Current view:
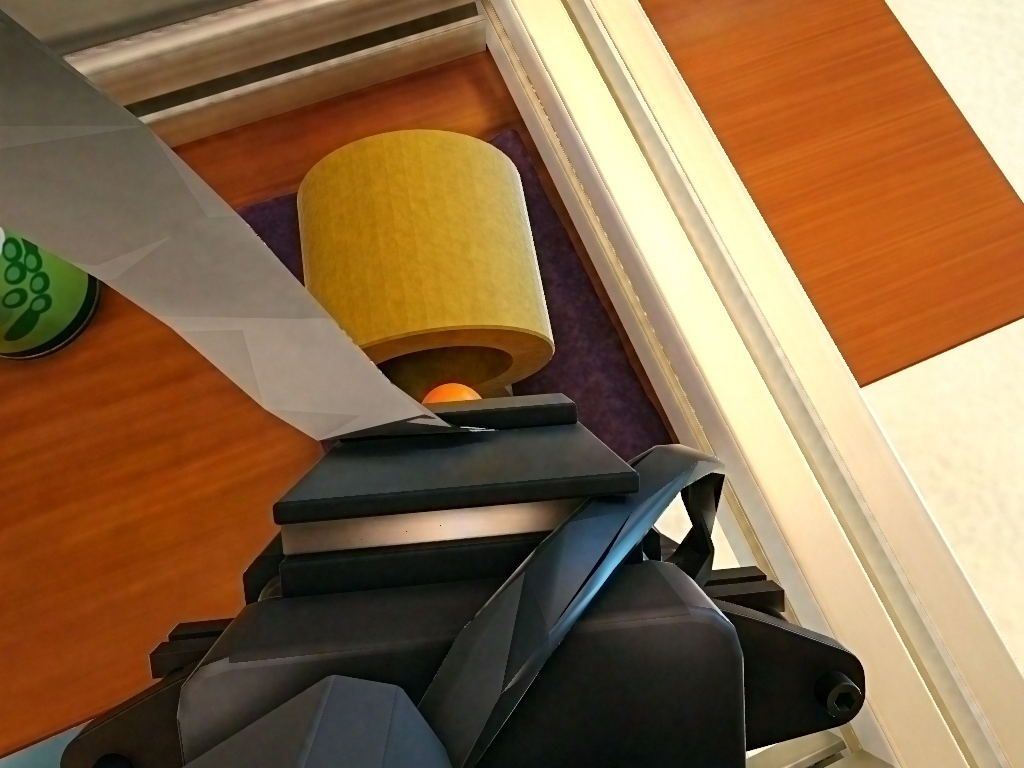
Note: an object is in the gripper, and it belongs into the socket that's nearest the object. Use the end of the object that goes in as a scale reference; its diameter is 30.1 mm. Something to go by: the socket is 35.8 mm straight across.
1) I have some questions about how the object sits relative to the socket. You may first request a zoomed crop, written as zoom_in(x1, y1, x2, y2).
zoom_in(270, 160, 610, 500)
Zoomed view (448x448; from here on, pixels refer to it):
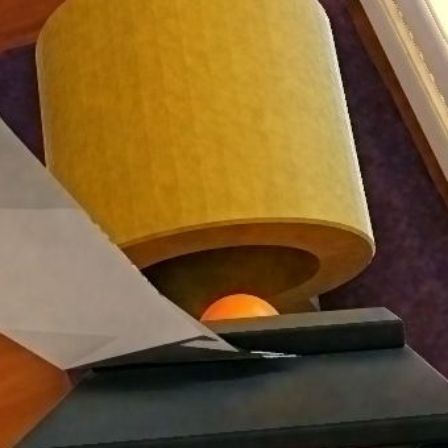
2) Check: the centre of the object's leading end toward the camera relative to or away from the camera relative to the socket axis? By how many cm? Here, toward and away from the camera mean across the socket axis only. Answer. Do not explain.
1.4 cm toward
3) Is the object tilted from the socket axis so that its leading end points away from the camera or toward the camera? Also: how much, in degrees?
18 deg toward
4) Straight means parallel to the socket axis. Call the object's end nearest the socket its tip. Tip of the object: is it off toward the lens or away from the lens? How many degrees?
Toward the lens, 18°
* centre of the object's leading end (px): (235, 294)
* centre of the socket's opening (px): (222, 280)
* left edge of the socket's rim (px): (120, 295)
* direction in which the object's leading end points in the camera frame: [-0.13, -0.99, -0.05]
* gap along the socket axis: 0.7 cm
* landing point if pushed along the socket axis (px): (229, 254)
